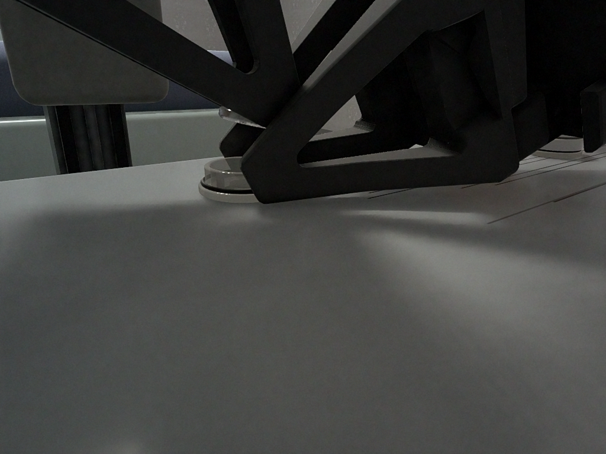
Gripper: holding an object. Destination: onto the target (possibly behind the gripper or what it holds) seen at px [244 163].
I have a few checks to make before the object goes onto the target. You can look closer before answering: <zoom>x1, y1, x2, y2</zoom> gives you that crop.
<zoom>150, 70, 300, 220</zoom>
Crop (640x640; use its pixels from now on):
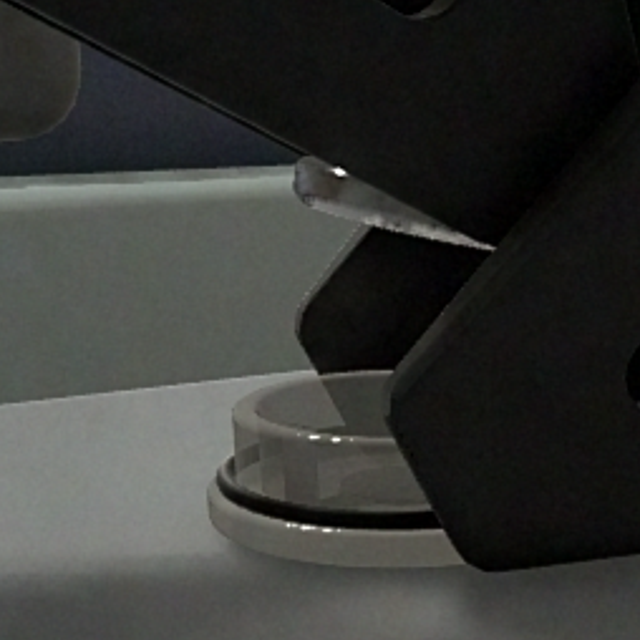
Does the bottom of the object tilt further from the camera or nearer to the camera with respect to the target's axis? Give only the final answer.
Nearer
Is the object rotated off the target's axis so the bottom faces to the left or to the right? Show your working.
Bottom at [428, 228]
10 mm back along its center line: [453, 87]
If it were straight, that would be at [425, 84]
The difference has a component of 28.0 px to the right
At about 14.15 px/mm, that's 28.0 / 14.15 = 2.0 mm
Its upper end leans asin(2.0 / 10) = 12° that way, so its bottom points to the left
So: Left
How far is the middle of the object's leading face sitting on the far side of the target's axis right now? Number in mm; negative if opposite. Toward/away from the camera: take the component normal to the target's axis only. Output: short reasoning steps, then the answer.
Bottom at [428, 228], target at [403, 401]
Gap along the axis ≈ 12.7 mm
Pushed straight on, it lands at [433, 399]
Its miss has a component of 1.5 px further from the camera
Scale that way ≈ 2.96 px/mm
Offset = 1.5 / 2.96 = 0.5 mm
So: 0.5
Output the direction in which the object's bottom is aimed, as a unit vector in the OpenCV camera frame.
[-0.21, 0.94, 0.28]
